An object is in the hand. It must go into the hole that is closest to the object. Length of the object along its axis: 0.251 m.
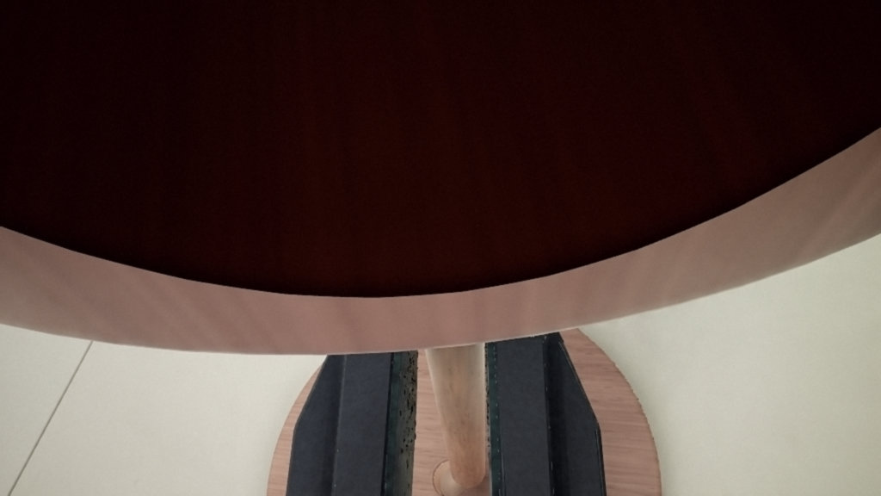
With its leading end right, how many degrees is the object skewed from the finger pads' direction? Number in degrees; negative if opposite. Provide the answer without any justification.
0.0
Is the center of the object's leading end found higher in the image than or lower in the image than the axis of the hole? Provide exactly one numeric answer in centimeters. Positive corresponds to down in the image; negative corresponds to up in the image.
-0.1
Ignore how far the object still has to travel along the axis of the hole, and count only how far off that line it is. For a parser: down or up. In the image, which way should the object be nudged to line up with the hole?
down
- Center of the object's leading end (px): [468, 470]
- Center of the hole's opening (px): [450, 478]
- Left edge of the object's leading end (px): [450, 470]
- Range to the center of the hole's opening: 27.1 cm
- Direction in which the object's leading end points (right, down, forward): [0.06, 0.47, 0.88]
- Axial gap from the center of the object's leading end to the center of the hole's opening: 0.6 cm
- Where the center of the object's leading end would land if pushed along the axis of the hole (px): [471, 473]
